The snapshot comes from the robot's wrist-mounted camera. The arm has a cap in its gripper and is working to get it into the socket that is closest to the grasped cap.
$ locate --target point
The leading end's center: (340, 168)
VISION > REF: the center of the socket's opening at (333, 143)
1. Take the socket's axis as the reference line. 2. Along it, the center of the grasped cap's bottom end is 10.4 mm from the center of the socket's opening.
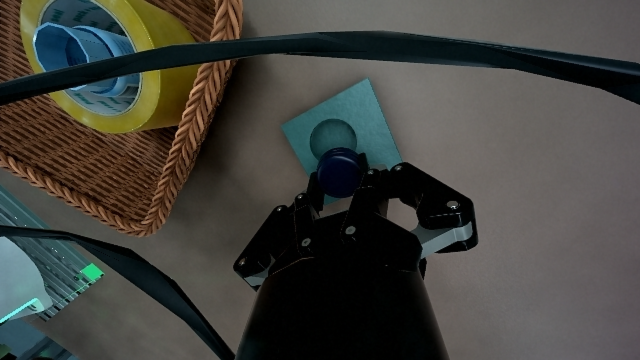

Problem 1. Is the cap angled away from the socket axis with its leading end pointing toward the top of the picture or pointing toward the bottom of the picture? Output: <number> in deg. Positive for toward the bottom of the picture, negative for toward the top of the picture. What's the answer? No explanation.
-11

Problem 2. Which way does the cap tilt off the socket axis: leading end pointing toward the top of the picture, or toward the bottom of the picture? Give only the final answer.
up

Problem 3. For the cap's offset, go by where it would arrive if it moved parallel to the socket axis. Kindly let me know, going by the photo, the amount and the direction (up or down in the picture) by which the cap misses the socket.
Down, 22.8 mm

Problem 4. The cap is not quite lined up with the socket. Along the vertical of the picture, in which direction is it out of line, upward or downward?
Downward
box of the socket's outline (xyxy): [309, 118, 356, 165]
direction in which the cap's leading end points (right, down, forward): [0.08, -0.53, 0.85]
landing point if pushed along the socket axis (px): (340, 165)
